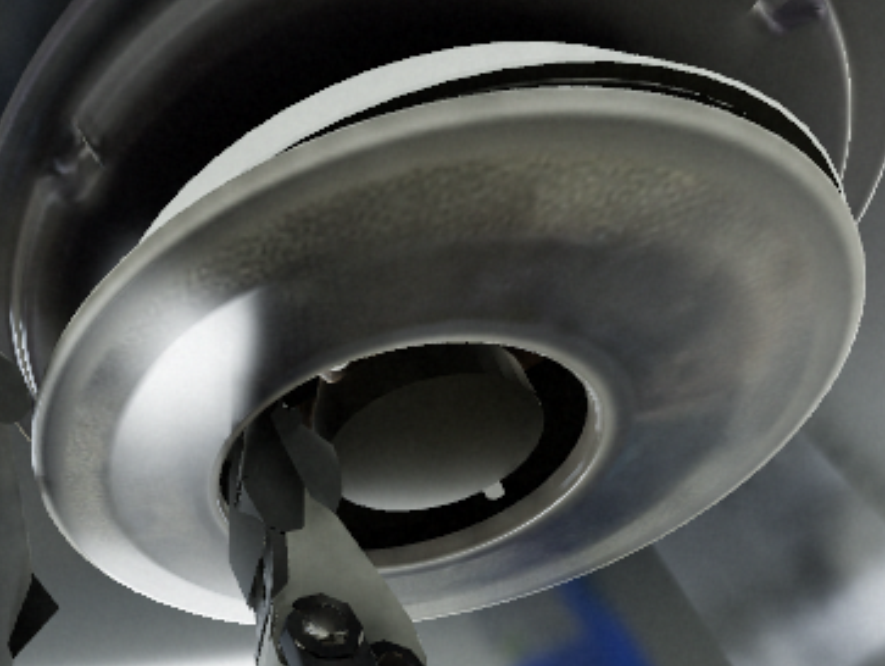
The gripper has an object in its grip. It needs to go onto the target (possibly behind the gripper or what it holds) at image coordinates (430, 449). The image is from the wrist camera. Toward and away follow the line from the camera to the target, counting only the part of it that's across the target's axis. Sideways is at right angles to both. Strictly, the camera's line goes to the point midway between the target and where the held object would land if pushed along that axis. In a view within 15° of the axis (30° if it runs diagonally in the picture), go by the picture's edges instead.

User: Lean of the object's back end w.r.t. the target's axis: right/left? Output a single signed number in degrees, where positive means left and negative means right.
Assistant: 1
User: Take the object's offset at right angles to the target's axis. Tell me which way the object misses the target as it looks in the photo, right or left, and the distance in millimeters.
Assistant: Left, 7 millimeters
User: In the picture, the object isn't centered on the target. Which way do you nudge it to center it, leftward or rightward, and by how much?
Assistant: Rightward, 7 mm
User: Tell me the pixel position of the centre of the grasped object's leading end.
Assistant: (391, 459)
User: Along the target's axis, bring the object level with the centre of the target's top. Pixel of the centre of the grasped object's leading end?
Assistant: (387, 450)
